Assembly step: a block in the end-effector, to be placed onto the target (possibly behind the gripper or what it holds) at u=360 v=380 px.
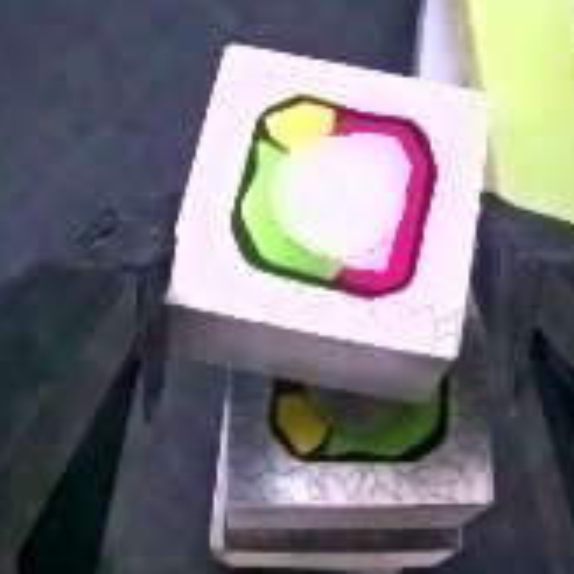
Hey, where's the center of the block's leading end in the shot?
x=322, y=260
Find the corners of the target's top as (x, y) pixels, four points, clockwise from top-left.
x=230, y=259, x=482, y=263, x=497, y=504, x=223, y=505
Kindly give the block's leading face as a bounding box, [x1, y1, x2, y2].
[168, 125, 461, 407]
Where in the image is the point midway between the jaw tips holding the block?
x=319, y=216
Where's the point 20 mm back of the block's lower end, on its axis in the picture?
x=333, y=202
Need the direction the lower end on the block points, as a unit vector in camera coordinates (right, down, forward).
[-0.02, 0.50, 0.87]
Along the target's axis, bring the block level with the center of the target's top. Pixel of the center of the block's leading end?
x=320, y=269
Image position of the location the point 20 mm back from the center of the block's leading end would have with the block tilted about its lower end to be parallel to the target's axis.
x=332, y=200
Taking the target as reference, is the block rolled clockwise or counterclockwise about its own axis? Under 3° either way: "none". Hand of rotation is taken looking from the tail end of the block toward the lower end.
Clockwise
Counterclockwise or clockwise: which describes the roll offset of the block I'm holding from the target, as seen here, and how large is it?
Clockwise, 11°.
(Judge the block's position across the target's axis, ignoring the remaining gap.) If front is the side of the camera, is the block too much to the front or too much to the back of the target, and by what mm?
Too much to the back, 15 mm.
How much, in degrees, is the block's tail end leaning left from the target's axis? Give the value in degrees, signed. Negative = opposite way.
0
